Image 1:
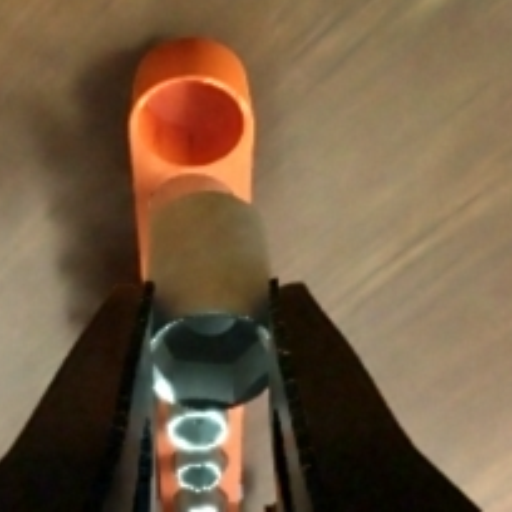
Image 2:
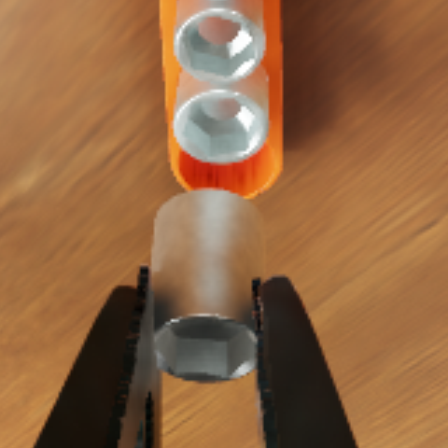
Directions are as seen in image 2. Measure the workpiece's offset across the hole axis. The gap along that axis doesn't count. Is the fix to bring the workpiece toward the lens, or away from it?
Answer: Away from the lens, 4.7 mm.
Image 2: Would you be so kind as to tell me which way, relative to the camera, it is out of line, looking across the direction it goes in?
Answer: Toward the camera
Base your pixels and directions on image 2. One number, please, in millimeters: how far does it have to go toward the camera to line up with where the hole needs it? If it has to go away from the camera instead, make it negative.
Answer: -4.7 mm
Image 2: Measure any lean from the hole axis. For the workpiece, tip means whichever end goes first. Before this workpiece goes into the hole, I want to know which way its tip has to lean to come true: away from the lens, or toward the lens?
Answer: Away from the lens
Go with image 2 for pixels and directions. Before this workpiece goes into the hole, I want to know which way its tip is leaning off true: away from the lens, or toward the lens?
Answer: Toward the lens
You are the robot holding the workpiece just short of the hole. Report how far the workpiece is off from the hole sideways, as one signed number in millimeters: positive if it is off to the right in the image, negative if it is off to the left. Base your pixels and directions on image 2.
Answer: -2.4 mm
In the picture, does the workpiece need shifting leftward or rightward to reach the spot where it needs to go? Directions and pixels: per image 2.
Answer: It needs shifting rightward.
